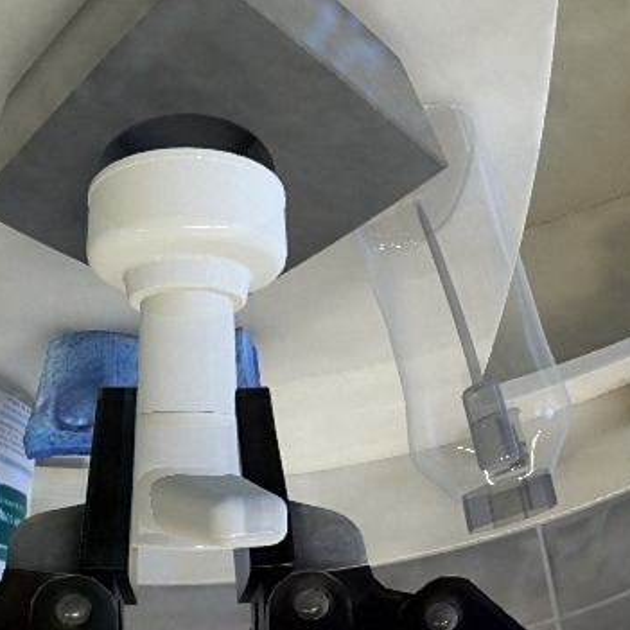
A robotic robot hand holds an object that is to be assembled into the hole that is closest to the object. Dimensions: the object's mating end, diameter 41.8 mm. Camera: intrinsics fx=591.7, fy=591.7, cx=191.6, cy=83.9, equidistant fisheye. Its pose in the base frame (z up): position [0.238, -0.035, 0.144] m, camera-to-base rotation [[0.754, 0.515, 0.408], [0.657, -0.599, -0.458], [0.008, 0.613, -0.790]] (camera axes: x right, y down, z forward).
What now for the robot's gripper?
Tilt the object's rear end 12° nearer to the camera, pivoting on its leading end. Move the object 7.6 mm further from the camera. Then slide it straight in.
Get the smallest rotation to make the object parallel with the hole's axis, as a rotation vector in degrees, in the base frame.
[-10, -8, 0]
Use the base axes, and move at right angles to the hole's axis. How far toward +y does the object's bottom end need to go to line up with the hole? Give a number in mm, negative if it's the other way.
-5.8
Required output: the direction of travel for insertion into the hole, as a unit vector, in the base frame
[0.00, 0.00, -1.00]
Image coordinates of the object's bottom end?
(186, 201)
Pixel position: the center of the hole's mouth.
(186, 181)
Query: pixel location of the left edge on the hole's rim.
(97, 180)
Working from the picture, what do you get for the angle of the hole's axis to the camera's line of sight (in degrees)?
47
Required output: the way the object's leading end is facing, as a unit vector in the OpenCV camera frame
[0.00, -0.77, 0.64]
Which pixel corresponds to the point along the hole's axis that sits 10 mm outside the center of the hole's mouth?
(186, 213)
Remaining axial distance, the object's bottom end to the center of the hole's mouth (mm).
12.9 mm
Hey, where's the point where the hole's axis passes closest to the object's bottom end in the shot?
(186, 223)
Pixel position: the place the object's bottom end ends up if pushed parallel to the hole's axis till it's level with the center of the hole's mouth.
(186, 158)
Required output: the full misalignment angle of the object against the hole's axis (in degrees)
12
